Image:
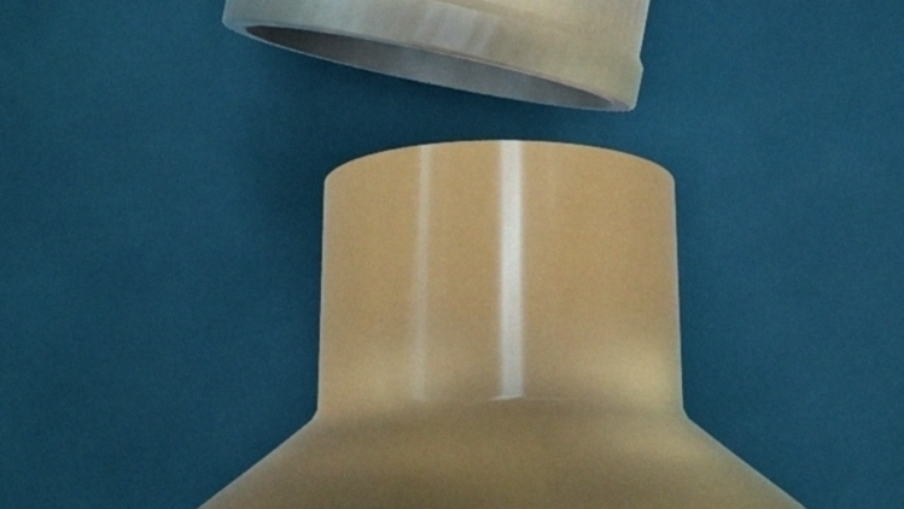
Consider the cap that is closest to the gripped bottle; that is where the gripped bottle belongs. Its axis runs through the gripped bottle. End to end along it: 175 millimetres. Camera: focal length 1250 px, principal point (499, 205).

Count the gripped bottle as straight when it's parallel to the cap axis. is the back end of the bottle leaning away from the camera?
no
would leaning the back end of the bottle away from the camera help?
yes
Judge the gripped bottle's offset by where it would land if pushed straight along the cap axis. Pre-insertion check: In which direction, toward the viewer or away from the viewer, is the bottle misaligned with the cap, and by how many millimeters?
Toward the viewer, 3 mm
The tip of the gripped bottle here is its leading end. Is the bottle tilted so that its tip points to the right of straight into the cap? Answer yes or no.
no
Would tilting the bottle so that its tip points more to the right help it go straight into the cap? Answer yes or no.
yes
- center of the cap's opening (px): (430, 69)
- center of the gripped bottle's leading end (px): (499, 188)
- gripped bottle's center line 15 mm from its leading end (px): (499, 341)
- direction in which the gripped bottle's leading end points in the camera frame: [0.00, -0.97, 0.23]
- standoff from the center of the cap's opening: 10 mm
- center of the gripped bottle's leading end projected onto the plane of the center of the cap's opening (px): (520, 85)
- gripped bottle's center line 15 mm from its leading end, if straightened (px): (469, 338)
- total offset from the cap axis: 9 mm
